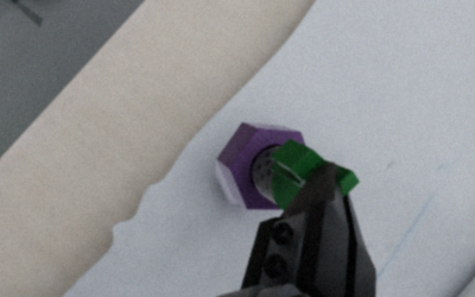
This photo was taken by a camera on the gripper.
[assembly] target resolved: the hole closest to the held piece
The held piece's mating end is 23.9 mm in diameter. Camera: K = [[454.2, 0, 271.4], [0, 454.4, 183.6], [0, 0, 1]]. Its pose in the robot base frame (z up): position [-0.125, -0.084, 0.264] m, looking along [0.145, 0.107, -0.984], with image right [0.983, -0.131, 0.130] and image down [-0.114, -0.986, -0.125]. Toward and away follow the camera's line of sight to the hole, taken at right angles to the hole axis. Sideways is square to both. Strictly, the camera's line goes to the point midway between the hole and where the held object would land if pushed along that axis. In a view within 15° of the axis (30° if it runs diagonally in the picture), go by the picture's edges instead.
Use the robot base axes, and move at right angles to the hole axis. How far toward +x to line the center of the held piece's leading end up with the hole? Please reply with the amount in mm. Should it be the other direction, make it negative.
1.5

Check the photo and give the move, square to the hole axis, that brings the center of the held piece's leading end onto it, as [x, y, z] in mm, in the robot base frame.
[1.5, -1.1, -0.9]

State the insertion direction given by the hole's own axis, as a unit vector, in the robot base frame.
[-0.24, 0.41, -0.88]

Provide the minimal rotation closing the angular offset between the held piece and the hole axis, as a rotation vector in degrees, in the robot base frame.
[1, 0, 0]

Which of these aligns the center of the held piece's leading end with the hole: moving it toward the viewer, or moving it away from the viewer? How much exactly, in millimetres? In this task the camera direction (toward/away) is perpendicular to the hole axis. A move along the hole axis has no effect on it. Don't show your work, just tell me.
2.1 mm away

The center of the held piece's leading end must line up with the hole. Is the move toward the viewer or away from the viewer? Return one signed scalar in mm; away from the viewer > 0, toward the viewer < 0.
2.1
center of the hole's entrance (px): (274, 171)
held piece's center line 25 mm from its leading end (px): (299, 184)
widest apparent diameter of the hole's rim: 55 px
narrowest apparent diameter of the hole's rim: 48 px
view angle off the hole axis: 29°
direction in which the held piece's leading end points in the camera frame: [-0.41, -0.25, 0.88]
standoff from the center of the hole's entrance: 2.1 mm
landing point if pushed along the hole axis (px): (271, 168)
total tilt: 1°
